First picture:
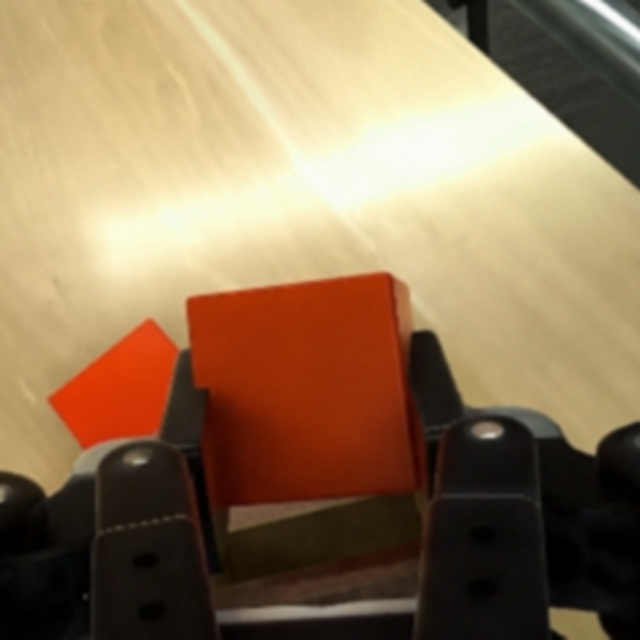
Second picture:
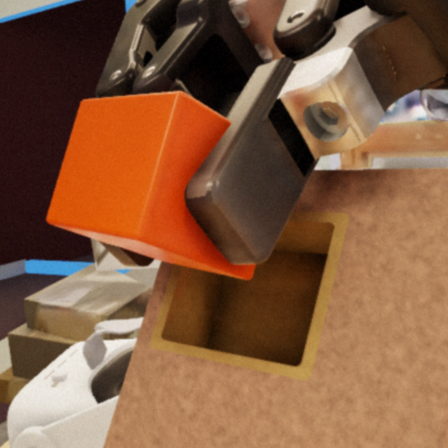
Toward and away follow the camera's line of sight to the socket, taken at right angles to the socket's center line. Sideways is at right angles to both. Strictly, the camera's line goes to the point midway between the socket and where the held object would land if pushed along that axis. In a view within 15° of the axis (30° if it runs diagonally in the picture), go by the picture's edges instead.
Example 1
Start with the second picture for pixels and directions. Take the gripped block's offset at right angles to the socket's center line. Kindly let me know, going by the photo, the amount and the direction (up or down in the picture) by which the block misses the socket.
Up, 9 mm

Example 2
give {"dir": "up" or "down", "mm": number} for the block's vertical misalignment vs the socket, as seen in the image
{"dir": "up", "mm": 9}

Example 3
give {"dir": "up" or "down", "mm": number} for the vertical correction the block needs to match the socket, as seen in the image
{"dir": "down", "mm": 9}

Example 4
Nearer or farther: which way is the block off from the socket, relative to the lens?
Farther

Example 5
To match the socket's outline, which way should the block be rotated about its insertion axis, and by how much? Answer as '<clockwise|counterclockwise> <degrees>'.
counterclockwise 7

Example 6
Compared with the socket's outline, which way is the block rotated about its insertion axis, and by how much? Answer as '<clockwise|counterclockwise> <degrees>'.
clockwise 7

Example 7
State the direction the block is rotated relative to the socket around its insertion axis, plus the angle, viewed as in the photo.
clockwise, 7°

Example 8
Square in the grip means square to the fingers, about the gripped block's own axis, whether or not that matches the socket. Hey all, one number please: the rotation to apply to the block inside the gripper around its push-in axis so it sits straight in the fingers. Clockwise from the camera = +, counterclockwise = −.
-10°

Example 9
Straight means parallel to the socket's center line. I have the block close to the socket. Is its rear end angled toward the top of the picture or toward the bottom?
Bottom

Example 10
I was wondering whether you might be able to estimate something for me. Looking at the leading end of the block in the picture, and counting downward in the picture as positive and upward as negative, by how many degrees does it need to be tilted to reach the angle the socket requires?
+11°

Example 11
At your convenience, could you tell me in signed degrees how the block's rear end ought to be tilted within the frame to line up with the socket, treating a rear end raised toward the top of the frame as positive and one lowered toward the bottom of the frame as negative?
+11°

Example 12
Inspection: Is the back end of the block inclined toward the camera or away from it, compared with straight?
The back end is inclined 4° away from the camera.

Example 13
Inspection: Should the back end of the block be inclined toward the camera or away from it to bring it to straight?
The back end should be inclined 4° toward the camera.
